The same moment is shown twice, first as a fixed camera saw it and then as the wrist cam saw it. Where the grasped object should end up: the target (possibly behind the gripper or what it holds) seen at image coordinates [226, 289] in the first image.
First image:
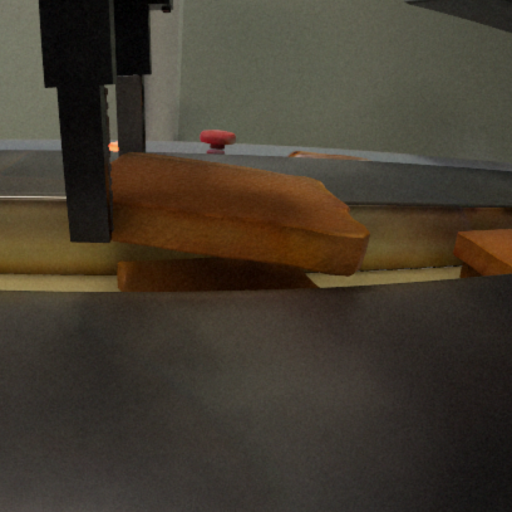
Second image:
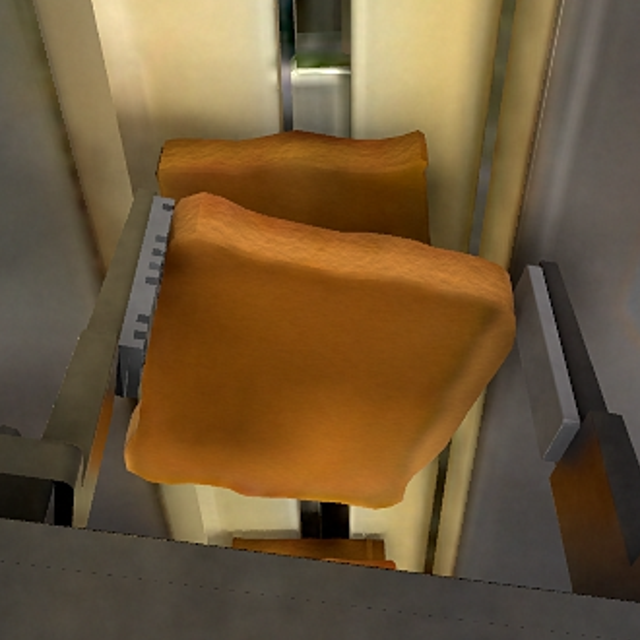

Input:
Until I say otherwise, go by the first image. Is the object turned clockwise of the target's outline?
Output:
Yes.

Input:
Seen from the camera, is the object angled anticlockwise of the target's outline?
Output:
No

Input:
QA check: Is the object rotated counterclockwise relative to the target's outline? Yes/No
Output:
No

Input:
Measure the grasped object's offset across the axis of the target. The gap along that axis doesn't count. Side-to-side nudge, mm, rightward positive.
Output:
5 mm

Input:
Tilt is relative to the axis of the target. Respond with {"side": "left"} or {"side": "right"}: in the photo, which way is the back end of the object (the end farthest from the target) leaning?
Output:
{"side": "right"}

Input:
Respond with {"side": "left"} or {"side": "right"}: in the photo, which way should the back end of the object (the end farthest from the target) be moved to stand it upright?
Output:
{"side": "left"}

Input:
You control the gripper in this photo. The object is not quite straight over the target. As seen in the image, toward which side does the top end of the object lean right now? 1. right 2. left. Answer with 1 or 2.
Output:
1
